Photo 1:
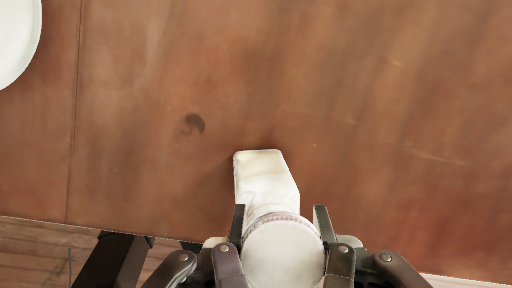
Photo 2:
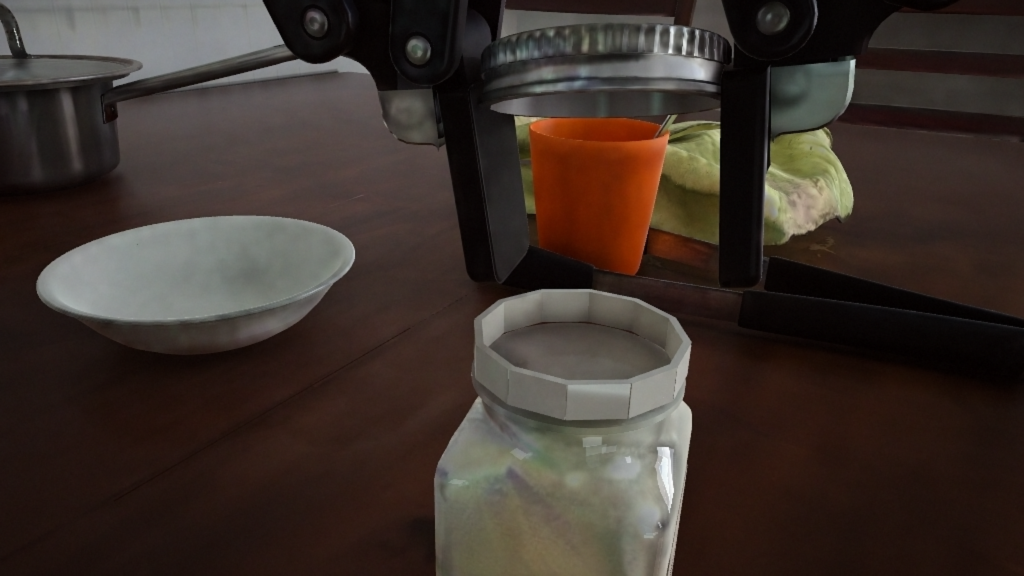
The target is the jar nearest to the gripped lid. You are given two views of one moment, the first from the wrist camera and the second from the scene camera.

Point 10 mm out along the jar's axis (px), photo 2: (583, 277)
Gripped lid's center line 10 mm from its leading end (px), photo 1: (282, 261)
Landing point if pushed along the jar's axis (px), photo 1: (271, 215)
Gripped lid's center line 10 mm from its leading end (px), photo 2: (604, 49)
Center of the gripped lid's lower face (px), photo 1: (281, 252)
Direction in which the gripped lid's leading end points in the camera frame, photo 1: [0.01, -0.10, 0.99]
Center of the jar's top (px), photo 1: (274, 236)
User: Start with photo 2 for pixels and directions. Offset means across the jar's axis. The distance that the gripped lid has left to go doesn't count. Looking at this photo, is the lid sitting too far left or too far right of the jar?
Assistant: It's sitting too far right.
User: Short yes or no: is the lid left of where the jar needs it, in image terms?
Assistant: No
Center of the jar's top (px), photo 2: (580, 330)
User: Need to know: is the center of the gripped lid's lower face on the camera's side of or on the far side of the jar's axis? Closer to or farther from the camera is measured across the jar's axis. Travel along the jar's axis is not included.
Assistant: Far side
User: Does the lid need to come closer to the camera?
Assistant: Yes.
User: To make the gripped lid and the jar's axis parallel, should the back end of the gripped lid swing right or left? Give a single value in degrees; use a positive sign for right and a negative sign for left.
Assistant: 3
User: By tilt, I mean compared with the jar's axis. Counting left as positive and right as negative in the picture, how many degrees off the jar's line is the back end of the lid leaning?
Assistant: 3°
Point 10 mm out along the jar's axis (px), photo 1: (276, 245)
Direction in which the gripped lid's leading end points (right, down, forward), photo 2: [0.00, 0.99, 0.14]
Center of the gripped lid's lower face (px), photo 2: (603, 108)
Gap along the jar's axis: 37 mm
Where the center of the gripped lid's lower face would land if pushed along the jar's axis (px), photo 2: (590, 297)
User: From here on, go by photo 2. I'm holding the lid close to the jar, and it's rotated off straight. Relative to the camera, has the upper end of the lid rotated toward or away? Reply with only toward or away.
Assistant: away
